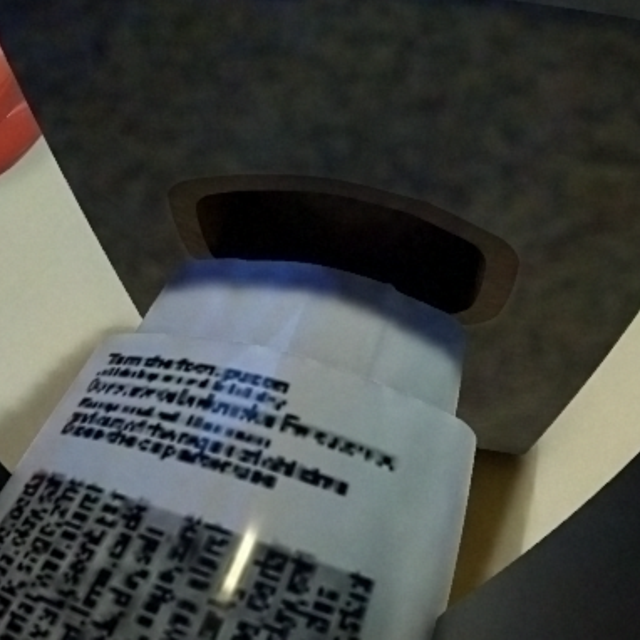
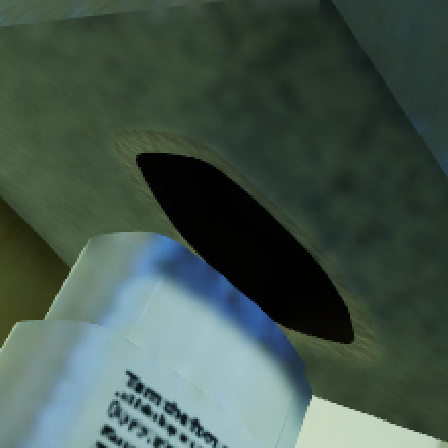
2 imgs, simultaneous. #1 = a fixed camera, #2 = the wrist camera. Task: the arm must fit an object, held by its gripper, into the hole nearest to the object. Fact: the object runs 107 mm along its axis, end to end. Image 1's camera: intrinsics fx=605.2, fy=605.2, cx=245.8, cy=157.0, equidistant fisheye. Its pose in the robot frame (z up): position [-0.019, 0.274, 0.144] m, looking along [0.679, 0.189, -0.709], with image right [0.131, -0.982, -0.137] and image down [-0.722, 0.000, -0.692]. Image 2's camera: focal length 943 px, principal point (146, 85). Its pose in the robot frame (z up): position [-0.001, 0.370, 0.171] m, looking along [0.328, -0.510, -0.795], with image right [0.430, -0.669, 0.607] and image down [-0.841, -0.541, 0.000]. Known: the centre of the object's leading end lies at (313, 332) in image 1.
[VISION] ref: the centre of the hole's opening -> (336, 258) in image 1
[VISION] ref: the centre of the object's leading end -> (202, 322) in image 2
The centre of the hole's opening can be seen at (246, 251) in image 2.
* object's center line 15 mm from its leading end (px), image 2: (159, 420)
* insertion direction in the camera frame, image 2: [0.56, -0.71, 0.43]
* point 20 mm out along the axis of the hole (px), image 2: (171, 367)
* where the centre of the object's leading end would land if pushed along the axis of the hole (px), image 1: (336, 257)
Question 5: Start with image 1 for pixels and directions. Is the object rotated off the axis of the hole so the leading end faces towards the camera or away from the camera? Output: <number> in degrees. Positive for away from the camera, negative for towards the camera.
13
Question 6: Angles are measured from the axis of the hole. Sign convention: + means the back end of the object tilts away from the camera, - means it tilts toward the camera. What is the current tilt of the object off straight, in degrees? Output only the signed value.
-13
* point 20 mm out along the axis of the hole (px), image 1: (295, 383)
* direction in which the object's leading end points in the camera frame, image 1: [0.34, -0.54, 0.77]
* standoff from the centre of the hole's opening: 1.24 cm
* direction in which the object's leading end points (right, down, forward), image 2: [0.40, -0.70, 0.59]
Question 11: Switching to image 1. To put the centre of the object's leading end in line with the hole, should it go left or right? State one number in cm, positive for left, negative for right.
0.01
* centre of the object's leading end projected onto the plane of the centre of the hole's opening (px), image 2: (248, 252)
